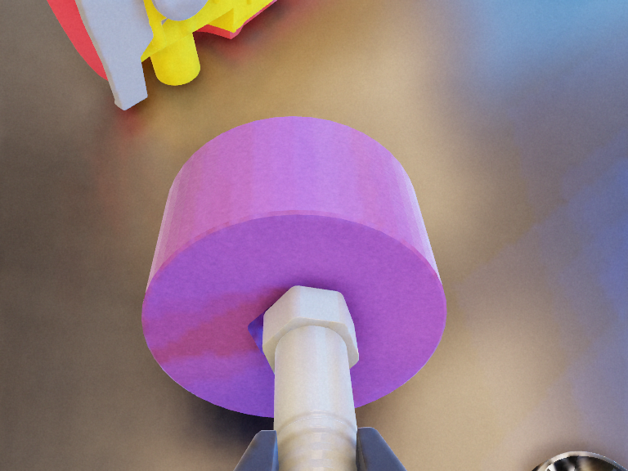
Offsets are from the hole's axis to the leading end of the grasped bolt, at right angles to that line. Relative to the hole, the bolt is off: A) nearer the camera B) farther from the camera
A

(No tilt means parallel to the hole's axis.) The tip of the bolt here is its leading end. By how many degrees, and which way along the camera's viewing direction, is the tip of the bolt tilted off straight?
9° away from the camera

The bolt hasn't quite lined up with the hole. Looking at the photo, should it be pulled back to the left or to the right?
It should be pulled back to the left.

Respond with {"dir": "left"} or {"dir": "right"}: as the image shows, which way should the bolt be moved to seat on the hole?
{"dir": "left"}
